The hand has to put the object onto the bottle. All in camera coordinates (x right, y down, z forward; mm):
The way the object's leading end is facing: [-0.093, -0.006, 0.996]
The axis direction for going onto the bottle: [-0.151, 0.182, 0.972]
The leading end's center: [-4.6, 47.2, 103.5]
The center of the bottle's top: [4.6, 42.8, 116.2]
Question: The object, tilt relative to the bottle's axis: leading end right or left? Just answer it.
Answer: Right
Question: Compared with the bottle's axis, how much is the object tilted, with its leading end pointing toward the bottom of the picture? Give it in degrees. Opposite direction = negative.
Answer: -11
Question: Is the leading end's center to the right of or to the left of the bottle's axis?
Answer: Left
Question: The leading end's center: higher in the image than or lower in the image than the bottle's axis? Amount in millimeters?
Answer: 7 mm lower
